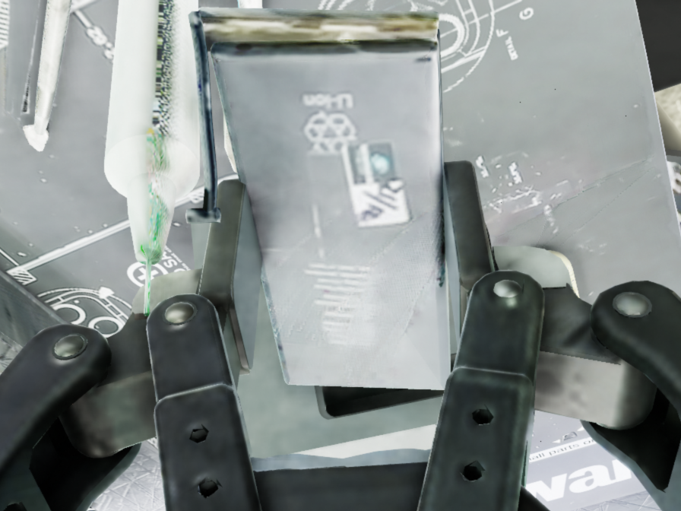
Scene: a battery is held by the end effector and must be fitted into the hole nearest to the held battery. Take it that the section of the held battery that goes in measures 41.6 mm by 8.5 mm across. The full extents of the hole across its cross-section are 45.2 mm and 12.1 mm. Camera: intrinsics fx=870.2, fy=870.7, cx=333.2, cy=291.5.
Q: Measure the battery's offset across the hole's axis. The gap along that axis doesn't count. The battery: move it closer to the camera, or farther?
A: Farther
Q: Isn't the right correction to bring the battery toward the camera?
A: No
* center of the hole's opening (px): [403, 383]
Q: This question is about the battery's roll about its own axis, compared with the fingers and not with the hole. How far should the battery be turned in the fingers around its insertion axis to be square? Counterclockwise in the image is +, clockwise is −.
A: 6°
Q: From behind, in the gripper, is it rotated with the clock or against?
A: with
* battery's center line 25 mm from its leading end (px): [359, 308]
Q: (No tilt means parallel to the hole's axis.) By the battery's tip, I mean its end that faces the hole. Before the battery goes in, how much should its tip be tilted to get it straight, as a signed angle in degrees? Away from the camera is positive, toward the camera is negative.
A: +8°
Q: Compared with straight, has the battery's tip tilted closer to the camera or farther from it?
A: Closer to the camera.
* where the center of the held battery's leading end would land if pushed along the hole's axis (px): [373, 420]
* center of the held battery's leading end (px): [367, 378]
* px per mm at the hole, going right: 3.6
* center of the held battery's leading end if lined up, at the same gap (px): [400, 340]
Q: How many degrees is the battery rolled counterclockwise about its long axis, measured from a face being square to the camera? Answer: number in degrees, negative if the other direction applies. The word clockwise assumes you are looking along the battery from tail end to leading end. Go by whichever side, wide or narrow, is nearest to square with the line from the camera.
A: -10
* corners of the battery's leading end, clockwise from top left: [289, 364], [450, 368], [450, 393], [284, 389]
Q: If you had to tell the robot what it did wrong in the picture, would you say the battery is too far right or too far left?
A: I'd say it's too far left.
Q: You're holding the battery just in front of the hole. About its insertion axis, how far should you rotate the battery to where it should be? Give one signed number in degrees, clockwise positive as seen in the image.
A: -16°
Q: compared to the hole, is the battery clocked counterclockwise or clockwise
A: clockwise
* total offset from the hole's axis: 14.2 mm
